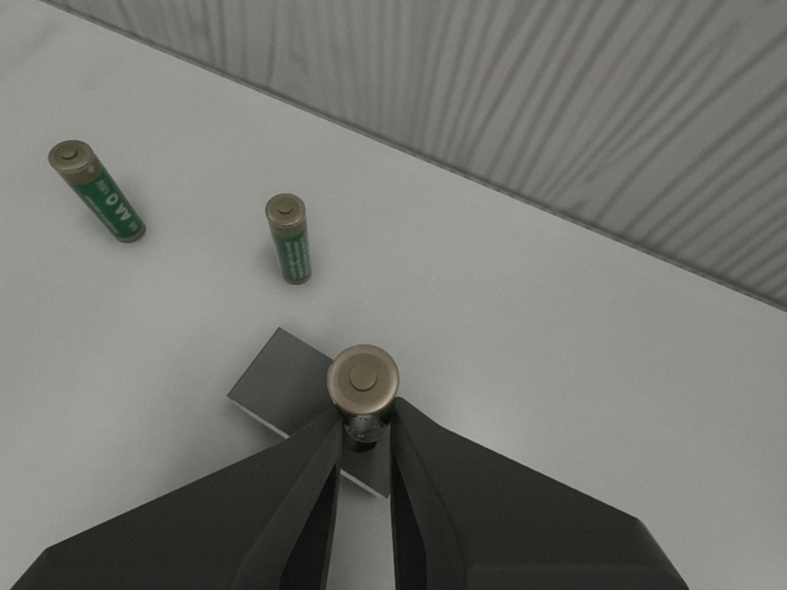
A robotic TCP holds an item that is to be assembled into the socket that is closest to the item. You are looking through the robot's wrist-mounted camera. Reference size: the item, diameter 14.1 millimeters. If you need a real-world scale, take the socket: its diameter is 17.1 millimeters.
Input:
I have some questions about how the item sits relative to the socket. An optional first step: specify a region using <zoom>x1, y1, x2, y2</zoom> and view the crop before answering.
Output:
<zoom>320, 370, 420, 470</zoom>
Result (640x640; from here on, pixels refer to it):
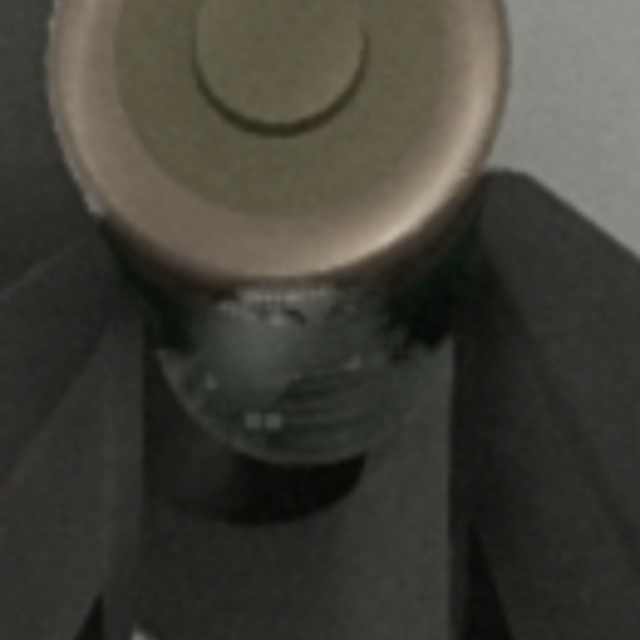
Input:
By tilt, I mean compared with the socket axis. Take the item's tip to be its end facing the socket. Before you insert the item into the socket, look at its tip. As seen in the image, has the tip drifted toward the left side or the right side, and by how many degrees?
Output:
The right side, 5 degrees
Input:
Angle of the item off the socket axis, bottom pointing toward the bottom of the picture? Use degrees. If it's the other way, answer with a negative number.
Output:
0
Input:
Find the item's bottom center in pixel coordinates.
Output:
[306, 307]
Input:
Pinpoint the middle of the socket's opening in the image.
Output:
[255, 345]
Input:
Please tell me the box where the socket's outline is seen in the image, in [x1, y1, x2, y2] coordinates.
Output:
[85, 174, 424, 525]
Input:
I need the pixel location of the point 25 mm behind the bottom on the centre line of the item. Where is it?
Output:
[295, 202]
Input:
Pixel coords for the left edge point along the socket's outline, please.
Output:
[84, 342]
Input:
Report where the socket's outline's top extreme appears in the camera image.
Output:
[261, 173]
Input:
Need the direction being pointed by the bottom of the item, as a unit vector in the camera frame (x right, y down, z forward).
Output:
[-0.04, 0.42, 0.91]
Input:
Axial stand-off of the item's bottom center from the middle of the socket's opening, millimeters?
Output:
Unclear when looking along the axis: about 2 to 17 mm. A side view would help.
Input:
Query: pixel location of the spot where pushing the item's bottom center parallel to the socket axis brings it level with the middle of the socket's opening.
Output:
[290, 343]
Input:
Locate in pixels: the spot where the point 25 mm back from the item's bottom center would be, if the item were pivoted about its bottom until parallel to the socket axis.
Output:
[349, 207]
